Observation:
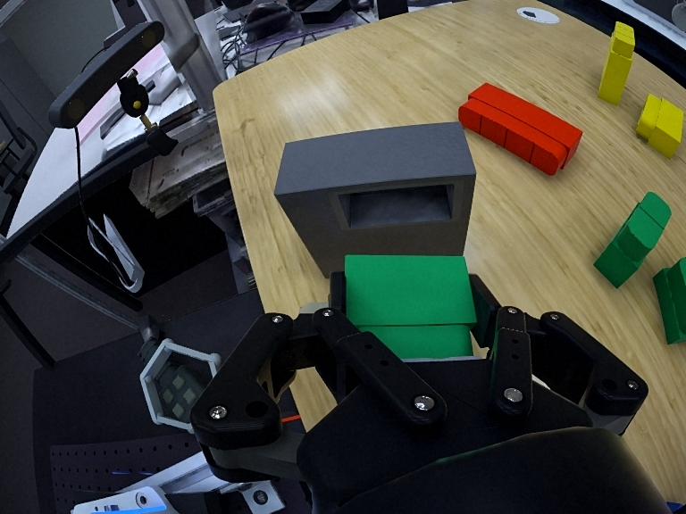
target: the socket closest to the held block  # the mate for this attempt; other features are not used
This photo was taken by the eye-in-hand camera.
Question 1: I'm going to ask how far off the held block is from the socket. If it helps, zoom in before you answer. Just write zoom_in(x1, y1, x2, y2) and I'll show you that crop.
zoom_in(260, 170, 580, 490)
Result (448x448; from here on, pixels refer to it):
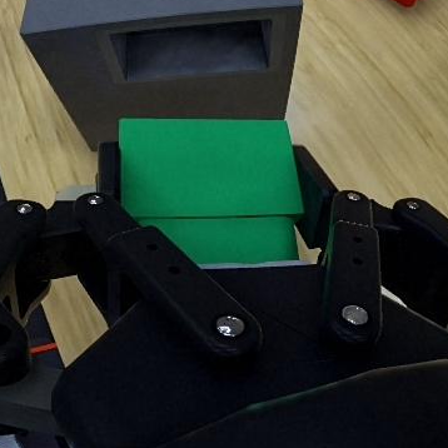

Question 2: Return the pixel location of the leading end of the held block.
(199, 141)

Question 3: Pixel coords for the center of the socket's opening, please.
(193, 51)

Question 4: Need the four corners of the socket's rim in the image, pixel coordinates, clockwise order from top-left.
(108, 34), (272, 18), (268, 68), (125, 80)

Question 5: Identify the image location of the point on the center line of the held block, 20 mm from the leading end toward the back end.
(204, 188)

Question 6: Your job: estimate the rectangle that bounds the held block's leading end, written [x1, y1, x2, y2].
[118, 117, 287, 160]

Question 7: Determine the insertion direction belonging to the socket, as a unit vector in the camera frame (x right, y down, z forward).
[0.04, -0.87, 0.49]

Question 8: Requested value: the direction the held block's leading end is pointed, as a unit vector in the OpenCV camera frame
[0.01, -0.83, 0.56]

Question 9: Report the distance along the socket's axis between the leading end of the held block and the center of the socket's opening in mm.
37.0 mm

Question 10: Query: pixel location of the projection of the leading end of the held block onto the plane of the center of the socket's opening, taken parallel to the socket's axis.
(195, 64)

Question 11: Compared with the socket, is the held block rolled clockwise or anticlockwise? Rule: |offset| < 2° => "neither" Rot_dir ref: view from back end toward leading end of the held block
clockwise

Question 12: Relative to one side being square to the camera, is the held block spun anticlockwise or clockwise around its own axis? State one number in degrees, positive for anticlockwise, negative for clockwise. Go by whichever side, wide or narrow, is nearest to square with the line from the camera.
-12

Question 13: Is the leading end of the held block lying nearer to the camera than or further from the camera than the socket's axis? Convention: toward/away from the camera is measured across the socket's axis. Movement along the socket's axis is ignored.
further

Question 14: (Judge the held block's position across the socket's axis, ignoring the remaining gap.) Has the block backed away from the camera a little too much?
Yes

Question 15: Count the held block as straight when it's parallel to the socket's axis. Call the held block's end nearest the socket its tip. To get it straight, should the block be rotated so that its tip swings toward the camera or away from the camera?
Toward the camera

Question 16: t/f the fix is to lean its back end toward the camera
false

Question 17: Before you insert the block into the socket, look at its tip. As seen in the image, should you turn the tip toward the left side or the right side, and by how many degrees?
The right side, 3 degrees

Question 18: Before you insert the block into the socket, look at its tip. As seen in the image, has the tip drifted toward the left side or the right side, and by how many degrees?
The left side, 3 degrees
